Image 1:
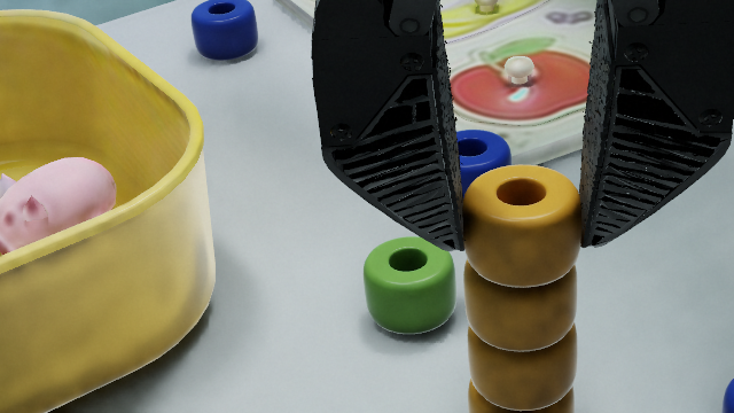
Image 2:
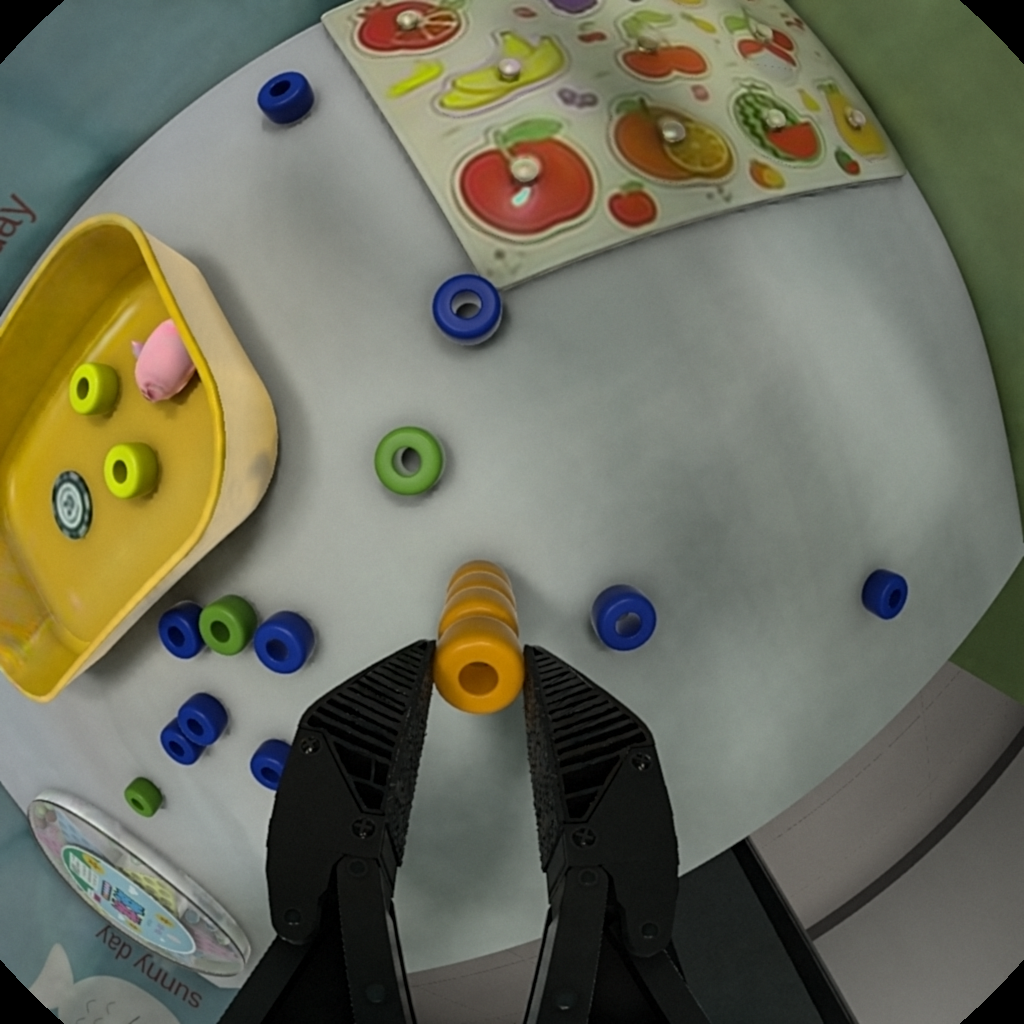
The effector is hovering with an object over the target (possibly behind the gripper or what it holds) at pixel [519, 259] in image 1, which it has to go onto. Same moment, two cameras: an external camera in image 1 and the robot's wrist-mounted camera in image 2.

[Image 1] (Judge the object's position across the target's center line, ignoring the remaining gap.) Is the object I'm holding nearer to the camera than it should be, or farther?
It's nearer than it should be.
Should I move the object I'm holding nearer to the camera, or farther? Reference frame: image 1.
I should move it farther.
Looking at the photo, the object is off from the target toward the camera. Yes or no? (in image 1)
Yes
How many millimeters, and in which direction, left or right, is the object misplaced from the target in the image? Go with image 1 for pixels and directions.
0.7 mm, right
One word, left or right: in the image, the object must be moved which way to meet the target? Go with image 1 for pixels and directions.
left
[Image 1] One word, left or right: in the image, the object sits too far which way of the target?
right
